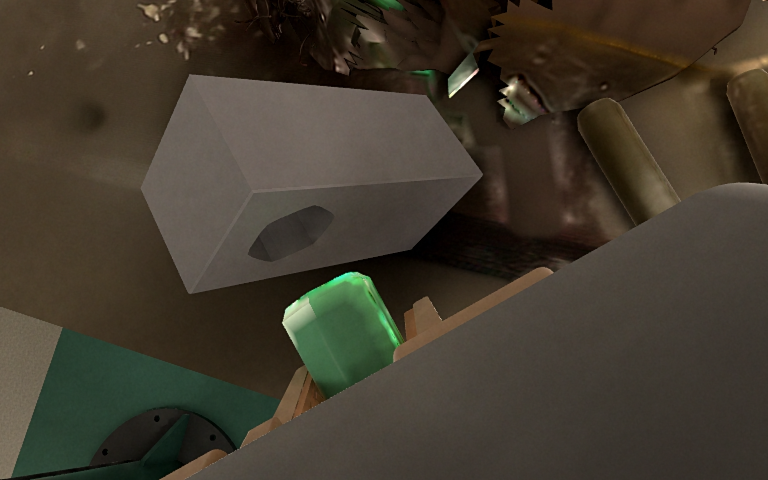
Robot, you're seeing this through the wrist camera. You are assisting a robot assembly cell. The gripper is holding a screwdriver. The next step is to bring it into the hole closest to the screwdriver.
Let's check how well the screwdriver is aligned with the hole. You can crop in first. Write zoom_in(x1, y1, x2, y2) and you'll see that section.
zoom_in(110, 140, 380, 410)
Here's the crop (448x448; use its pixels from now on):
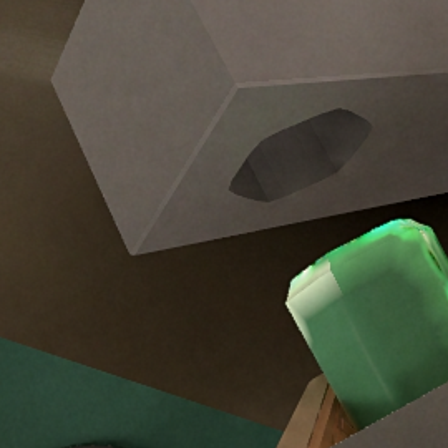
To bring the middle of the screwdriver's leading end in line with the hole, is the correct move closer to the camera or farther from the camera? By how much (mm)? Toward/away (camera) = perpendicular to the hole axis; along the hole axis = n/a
4 mm farther
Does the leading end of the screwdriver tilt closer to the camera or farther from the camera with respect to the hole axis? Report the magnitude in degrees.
11° closer
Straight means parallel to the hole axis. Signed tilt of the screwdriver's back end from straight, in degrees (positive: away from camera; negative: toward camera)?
+11°
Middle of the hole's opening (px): (302, 157)
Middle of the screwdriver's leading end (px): (349, 244)
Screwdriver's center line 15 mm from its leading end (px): (397, 333)
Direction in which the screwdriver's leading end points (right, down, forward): [-0.48, -0.86, 0.15]
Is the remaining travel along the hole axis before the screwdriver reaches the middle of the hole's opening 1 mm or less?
No
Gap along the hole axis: 18 mm
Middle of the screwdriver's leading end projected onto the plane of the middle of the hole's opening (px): (296, 147)
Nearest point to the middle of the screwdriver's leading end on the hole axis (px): (354, 252)
